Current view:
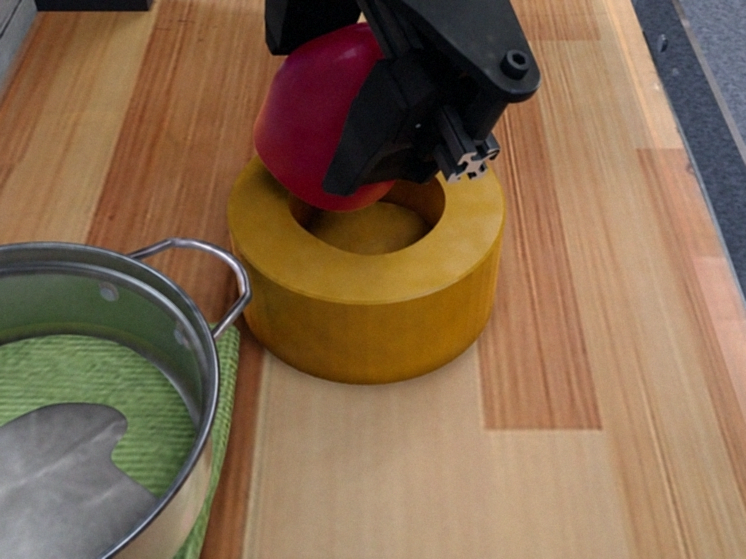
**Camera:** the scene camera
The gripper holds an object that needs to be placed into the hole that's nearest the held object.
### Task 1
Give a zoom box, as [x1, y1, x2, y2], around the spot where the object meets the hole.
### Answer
[80, 0, 470, 390]
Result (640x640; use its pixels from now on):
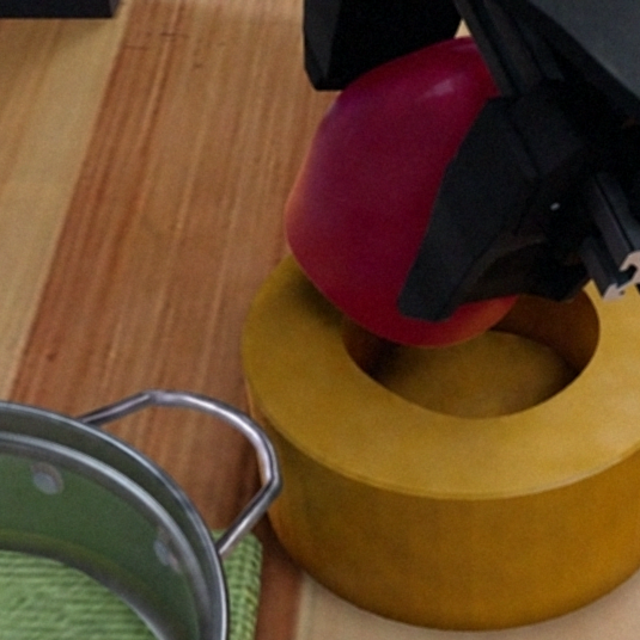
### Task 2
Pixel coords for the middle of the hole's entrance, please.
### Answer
(470,327)
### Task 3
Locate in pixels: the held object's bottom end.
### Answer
(406,245)
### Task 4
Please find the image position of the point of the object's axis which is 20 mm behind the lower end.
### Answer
(437,167)
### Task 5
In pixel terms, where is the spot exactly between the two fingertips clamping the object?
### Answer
(423,191)
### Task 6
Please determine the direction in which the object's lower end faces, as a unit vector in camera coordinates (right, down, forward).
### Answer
[-0.29, 0.51, 0.81]
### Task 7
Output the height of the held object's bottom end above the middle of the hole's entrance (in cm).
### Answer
0.8
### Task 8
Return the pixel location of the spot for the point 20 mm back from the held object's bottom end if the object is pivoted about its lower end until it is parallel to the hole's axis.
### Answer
(401,146)
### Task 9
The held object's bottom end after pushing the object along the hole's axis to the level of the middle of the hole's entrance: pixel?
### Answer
(408,279)
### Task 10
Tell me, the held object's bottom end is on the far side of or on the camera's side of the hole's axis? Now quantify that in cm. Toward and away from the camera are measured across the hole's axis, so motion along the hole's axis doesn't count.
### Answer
1.3 cm to the far side
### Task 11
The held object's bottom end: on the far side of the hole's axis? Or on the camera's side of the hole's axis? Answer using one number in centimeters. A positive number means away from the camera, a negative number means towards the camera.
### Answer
1.3
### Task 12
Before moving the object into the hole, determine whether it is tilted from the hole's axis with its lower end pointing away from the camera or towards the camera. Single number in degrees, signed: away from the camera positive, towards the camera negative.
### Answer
12
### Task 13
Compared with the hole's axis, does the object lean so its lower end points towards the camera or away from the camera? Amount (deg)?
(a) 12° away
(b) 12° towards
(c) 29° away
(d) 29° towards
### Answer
a
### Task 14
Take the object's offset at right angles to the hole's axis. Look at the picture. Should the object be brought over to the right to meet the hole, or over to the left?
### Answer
right
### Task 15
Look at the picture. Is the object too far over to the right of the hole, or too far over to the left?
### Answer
left
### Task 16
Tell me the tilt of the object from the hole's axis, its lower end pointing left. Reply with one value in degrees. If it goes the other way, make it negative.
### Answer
16
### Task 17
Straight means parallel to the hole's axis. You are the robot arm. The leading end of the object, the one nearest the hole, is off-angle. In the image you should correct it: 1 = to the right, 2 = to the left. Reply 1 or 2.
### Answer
1
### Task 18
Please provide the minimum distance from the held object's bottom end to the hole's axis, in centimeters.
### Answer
1.7
